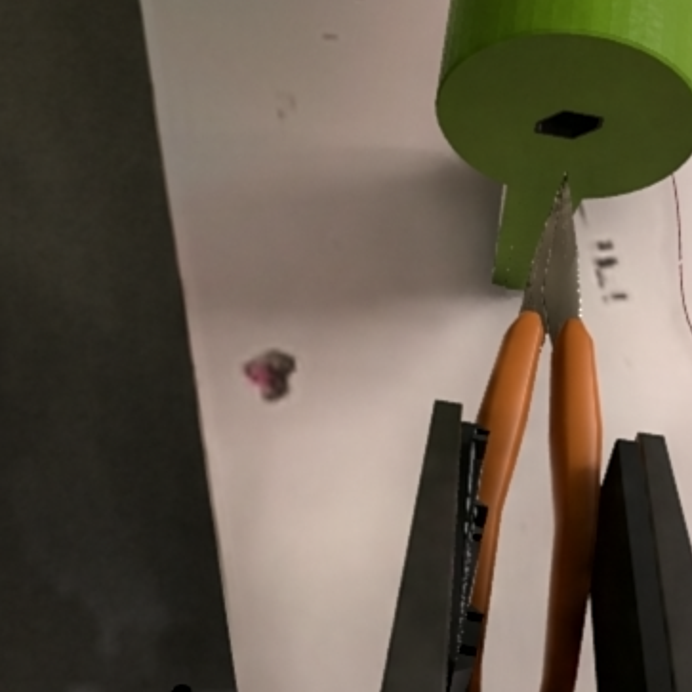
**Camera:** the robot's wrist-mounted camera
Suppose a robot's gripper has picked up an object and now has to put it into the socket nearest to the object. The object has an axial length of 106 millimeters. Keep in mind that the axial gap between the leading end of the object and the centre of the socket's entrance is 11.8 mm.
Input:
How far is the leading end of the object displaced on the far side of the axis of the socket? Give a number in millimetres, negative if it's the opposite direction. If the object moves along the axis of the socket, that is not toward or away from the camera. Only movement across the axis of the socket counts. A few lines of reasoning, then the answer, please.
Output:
Leading end at (565, 174), socket at (568, 125)
Gap along the axis ≈ 11.8 mm
Pushed straight in, it lands at (571, 113)
Its miss has a component of 12.3 px towards the camera
Scale that way ≈ 3.79 px/mm
Offset = 12.3 / 3.79 = 3.2 mm
So: -3.2
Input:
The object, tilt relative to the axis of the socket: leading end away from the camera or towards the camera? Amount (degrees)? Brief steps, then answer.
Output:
If it were straight, the object would be seen about 56° from end-on
It's seen about 57° from end-on
Its tail end leans 57 - 56 = 1° away from the camera, so its leading end points towards the camera
So: towards, 1°
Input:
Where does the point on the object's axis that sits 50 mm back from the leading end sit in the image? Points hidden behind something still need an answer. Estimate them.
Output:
(534, 468)
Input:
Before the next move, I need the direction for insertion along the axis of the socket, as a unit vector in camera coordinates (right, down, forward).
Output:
[0.10, -0.94, 0.33]
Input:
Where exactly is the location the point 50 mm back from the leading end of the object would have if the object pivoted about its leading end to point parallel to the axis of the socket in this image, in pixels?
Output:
(536, 467)
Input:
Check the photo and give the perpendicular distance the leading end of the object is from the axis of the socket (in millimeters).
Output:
3.2 mm
